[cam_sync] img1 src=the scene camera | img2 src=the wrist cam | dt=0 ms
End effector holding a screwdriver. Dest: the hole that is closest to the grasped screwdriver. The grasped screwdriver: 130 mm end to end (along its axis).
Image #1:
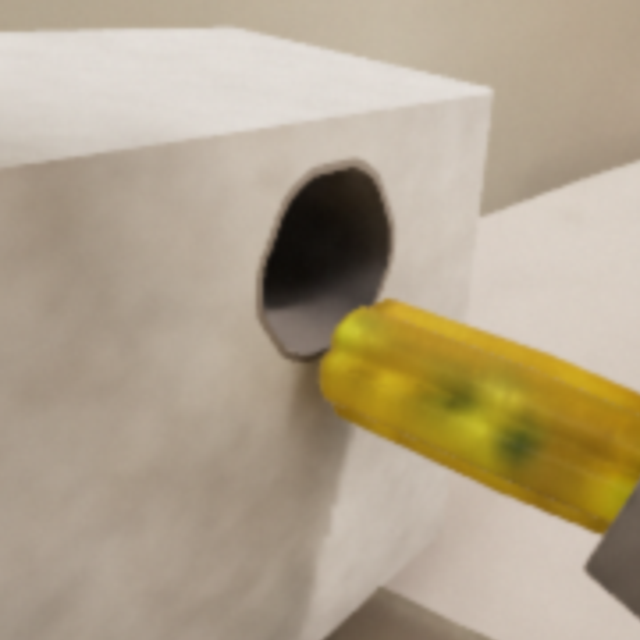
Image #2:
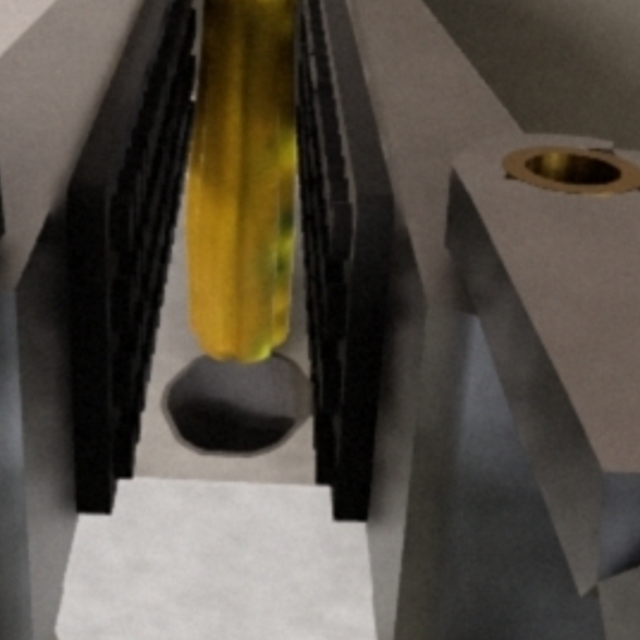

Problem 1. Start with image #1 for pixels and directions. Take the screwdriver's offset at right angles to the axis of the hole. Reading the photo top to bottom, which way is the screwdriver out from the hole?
Toward the bottom
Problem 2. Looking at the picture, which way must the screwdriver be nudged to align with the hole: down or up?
Up
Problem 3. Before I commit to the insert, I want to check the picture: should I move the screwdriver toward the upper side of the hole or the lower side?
Move it toward the upper side in the picture.
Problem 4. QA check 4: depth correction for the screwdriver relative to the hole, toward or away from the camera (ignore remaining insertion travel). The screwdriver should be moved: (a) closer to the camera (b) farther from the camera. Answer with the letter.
a
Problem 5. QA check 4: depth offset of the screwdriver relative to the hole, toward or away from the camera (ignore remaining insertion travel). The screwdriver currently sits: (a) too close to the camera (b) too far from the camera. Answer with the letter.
b
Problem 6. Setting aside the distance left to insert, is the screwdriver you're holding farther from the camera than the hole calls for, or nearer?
Farther
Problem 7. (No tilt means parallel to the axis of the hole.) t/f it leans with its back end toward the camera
true
